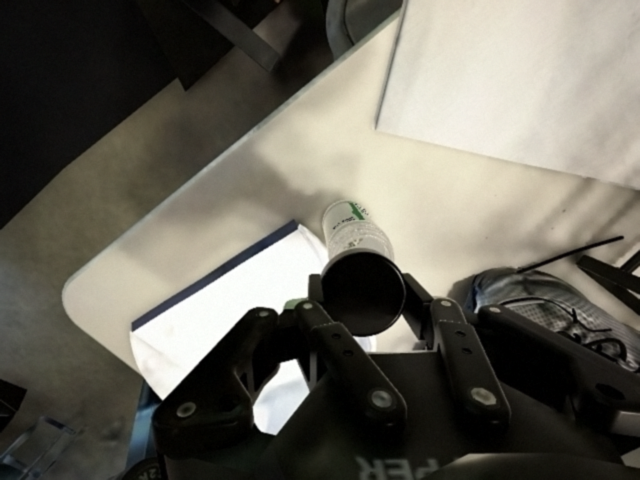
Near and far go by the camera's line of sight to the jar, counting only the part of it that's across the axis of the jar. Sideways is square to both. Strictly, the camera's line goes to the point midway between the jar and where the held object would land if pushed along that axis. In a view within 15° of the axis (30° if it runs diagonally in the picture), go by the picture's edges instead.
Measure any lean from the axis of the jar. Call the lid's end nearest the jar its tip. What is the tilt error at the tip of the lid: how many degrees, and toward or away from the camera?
11° away from the camera
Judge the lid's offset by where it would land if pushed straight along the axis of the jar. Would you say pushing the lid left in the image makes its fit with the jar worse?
Yes
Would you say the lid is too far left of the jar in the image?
Yes
